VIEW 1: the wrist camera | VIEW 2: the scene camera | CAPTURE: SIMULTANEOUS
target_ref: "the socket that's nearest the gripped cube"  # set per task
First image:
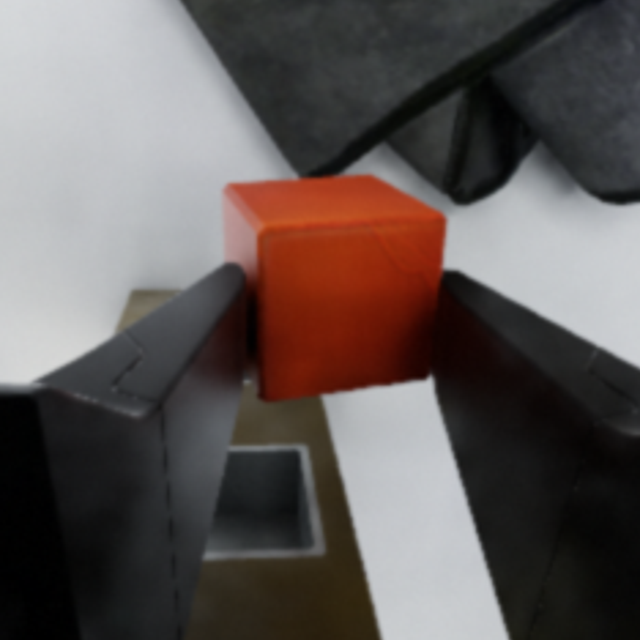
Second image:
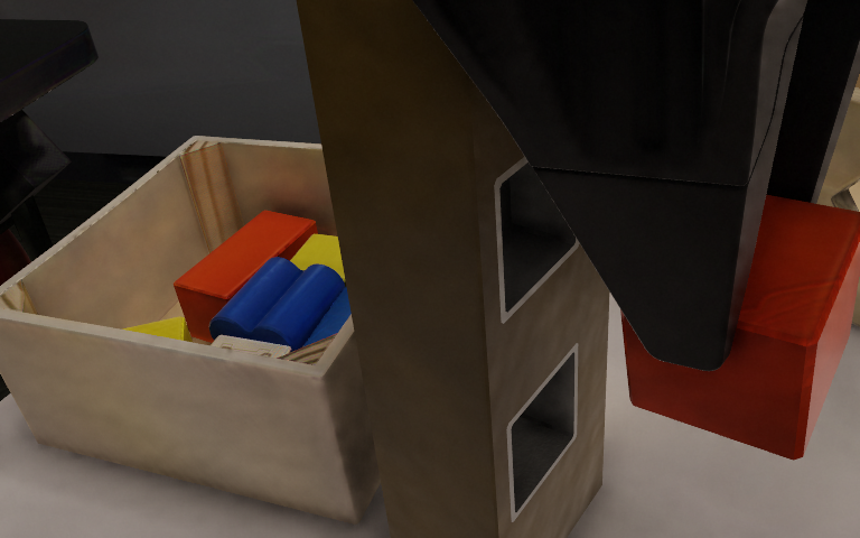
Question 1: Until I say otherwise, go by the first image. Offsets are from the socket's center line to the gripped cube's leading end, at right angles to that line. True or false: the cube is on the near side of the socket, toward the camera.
True

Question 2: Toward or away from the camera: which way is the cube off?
Toward the camera

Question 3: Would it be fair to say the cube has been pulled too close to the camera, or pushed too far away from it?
pulled

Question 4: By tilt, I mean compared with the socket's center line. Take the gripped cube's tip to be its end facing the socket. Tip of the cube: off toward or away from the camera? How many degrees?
Away, 2°

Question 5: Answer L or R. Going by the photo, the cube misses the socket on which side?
R

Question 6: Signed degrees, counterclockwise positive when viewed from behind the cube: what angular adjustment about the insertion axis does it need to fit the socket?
-12

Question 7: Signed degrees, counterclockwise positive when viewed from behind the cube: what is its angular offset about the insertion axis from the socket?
+12

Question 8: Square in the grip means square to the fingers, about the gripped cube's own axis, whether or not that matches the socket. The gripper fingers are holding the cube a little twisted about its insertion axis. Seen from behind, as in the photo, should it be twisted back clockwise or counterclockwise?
Clockwise

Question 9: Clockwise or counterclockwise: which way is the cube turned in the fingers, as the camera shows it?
counterclockwise
